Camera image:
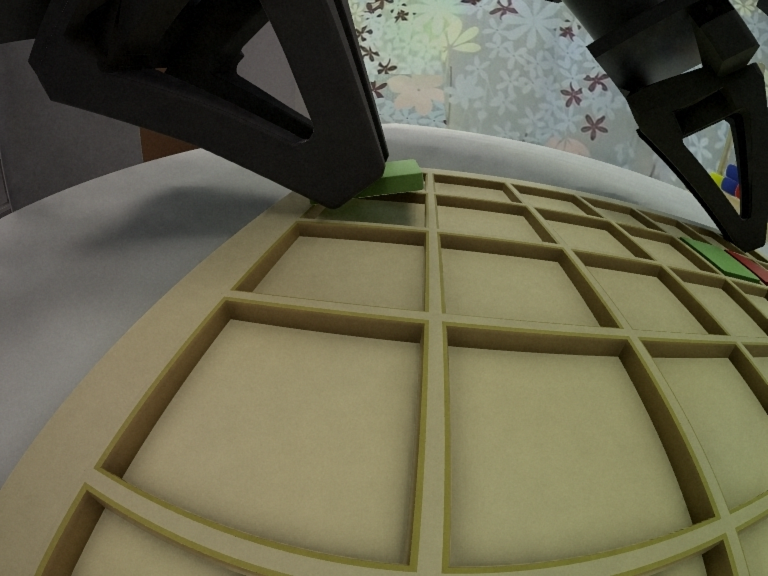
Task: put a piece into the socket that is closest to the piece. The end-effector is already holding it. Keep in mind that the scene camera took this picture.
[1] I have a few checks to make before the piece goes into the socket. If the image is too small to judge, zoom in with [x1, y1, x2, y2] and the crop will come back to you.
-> [250, 90, 460, 300]
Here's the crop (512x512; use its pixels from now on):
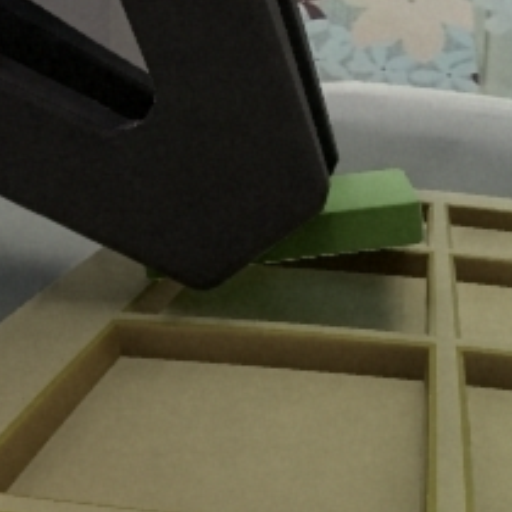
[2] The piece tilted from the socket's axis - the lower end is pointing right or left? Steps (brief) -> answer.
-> Lower end at (291, 234)
10 mm back along its center line: (276, 137)
If it were straight, that would be at (294, 136)
The difference has a component of 18.0 px left
At about 10.27 px/mm, that's 18.0 / 10.27 = 1.8 mm
Its upper end leans asin(1.8 / 10) = 10° that way, so its lower end points right
Answer: Right
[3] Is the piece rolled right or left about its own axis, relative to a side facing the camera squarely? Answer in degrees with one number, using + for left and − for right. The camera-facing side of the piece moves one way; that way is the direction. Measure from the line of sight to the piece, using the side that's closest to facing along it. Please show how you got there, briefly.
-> Across its lower end, its midline runs from (171, 252) to (415, 219)
Square to the camera, that would run from (169, 254) to (413, 217)
So it's rolled about 5° left
Answer: 5
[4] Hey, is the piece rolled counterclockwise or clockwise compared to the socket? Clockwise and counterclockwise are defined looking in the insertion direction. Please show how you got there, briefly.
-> Across its lower end, its midline runs from (171, 252) to (415, 219)
Matched to the socket, that would run from (174, 249) to (415, 221)
So it's rolled about 5° counterclockwise
Answer: Counterclockwise
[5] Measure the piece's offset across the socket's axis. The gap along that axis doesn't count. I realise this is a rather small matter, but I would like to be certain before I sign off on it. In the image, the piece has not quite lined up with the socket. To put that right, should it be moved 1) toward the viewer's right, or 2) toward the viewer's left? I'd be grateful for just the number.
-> 1
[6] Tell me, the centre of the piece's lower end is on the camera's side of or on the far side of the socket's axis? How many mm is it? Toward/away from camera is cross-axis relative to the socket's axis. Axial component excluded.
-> Far side, 3.3 mm
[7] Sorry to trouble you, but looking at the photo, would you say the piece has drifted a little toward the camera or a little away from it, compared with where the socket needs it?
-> away
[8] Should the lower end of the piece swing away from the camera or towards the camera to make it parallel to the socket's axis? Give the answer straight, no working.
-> Away
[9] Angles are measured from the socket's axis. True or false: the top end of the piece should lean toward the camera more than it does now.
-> True
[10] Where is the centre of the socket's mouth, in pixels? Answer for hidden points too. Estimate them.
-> (298, 275)
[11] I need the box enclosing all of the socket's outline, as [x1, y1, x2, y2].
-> [127, 236, 429, 333]
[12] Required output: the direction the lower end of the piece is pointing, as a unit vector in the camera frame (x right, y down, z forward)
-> [0.13, 0.87, 0.47]
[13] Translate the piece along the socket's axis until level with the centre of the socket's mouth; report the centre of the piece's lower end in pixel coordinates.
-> (290, 265)
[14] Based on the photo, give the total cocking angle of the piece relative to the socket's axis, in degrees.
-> 11 degrees
